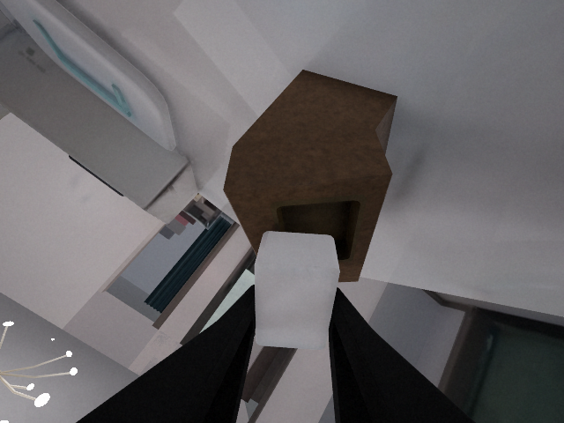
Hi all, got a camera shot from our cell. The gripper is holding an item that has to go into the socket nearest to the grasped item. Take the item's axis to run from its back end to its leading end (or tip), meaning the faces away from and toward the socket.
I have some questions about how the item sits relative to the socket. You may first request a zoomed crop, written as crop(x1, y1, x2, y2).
crop(180, 110, 390, 320)
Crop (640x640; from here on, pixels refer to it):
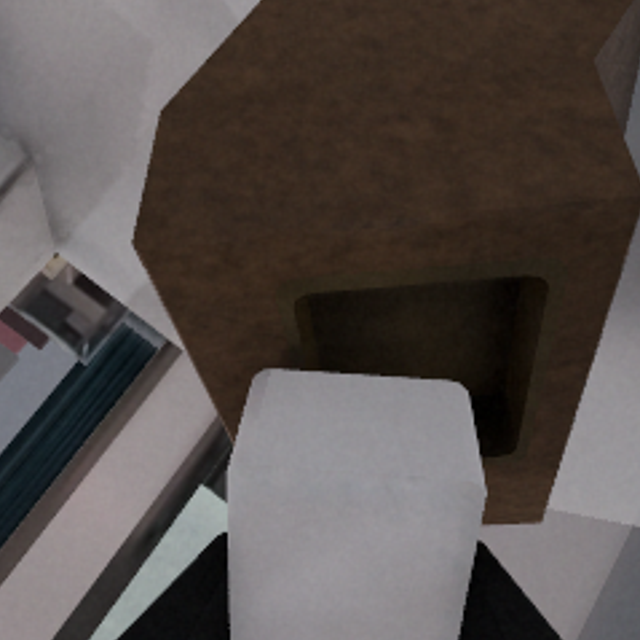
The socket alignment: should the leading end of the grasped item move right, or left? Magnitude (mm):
12.7 mm right
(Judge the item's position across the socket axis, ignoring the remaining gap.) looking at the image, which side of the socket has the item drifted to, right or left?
left
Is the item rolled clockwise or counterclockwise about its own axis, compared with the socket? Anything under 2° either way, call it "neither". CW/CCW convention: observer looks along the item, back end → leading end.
Clockwise
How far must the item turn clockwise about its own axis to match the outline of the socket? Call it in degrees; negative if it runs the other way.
-8
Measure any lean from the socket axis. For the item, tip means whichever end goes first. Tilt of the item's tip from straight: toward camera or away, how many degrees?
Away, 24°
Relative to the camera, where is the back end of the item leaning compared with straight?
Toward the camera
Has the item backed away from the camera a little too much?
Yes
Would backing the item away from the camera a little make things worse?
Yes
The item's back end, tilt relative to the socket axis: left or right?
Left
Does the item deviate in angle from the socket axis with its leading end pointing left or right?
Right
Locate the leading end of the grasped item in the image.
[348, 502]
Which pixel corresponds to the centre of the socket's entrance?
[417, 391]
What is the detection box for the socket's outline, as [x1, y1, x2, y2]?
[281, 273, 551, 467]
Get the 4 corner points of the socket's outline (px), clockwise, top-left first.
[281, 295], [551, 273], [514, 458], [329, 467]
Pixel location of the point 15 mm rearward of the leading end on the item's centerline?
[343, 575]
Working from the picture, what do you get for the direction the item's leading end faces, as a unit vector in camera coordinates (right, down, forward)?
[0.09, -0.49, 0.87]
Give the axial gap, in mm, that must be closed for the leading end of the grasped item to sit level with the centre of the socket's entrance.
14.3 mm
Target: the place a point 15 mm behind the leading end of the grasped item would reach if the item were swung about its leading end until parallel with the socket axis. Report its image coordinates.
[350, 595]
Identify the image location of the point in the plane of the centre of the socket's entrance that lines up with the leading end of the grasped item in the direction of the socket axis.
[346, 425]
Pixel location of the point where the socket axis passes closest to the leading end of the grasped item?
[425, 471]
